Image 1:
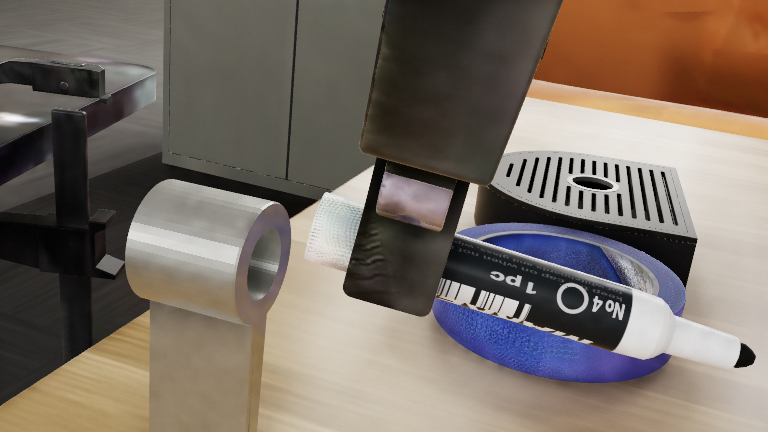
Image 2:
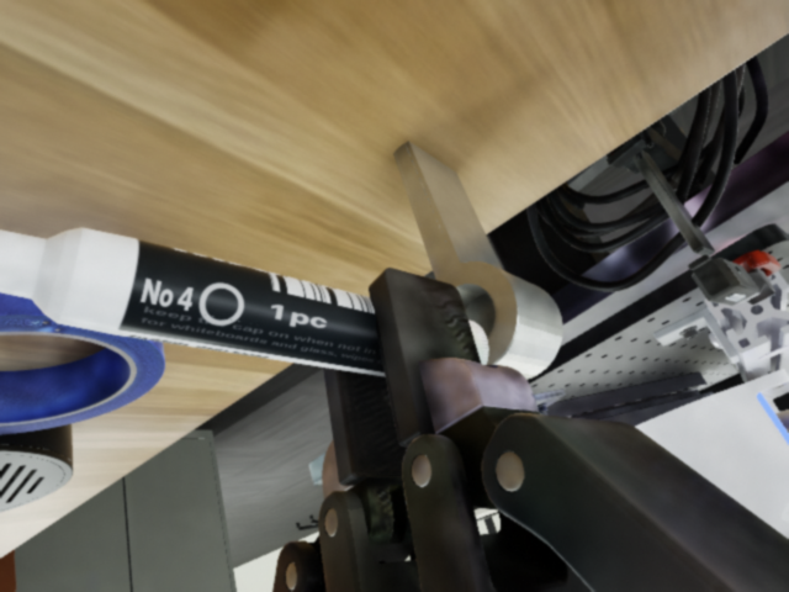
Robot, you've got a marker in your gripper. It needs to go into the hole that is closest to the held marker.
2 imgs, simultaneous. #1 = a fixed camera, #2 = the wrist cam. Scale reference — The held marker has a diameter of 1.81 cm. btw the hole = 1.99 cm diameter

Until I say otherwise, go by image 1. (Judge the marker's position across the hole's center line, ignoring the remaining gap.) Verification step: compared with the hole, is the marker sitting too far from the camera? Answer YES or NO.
NO
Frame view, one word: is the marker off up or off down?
up
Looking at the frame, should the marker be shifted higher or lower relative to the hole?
Lower
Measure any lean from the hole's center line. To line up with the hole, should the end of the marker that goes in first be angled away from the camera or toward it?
away
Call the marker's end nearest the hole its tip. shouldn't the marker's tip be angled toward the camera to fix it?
no
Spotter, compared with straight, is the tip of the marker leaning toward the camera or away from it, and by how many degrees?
Toward the camera, 15°
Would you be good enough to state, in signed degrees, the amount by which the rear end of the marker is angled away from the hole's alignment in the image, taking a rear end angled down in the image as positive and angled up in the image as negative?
+4°
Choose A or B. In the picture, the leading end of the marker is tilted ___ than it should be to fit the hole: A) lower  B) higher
B
